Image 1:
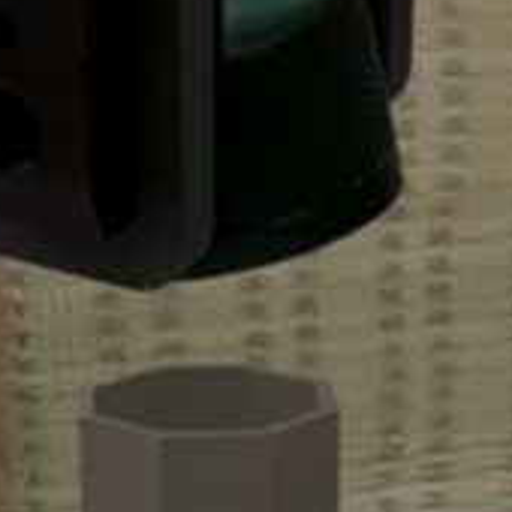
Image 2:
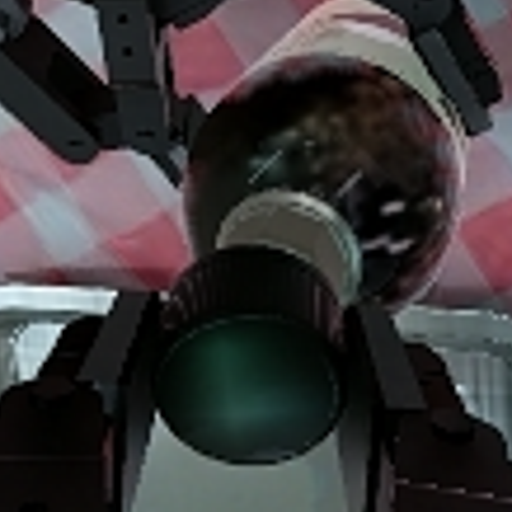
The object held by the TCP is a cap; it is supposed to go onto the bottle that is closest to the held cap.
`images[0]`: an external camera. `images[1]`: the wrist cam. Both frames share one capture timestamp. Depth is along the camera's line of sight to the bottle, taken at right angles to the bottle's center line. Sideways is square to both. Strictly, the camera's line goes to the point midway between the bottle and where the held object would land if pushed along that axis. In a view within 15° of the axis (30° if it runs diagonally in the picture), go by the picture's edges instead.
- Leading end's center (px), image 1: (236, 216)
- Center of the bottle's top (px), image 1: (206, 397)
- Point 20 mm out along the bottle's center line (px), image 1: (203, 176)
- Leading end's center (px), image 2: (252, 322)
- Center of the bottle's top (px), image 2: (270, 295)
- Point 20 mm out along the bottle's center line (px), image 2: (244, 350)
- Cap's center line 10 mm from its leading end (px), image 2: (250, 362)
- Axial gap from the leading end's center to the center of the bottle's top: 0.0168 m
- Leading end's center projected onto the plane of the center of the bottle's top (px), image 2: (273, 278)
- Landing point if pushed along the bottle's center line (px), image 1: (238, 403)
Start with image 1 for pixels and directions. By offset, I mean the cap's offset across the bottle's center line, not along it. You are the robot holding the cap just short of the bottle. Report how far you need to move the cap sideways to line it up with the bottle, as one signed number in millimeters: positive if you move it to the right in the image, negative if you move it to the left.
-2.9 mm
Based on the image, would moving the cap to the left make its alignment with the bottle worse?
No
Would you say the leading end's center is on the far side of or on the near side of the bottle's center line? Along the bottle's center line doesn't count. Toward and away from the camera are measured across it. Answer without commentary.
Near side
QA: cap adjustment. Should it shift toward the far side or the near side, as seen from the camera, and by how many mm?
Far side, 2.0 mm
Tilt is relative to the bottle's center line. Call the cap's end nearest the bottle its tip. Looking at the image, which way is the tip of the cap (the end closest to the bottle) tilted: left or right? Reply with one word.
right
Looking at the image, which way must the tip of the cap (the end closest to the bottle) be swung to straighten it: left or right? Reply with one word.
left
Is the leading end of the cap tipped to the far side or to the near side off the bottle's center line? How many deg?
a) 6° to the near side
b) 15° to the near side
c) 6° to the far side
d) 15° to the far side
c
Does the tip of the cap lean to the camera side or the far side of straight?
It leans to the far side, by 6°.
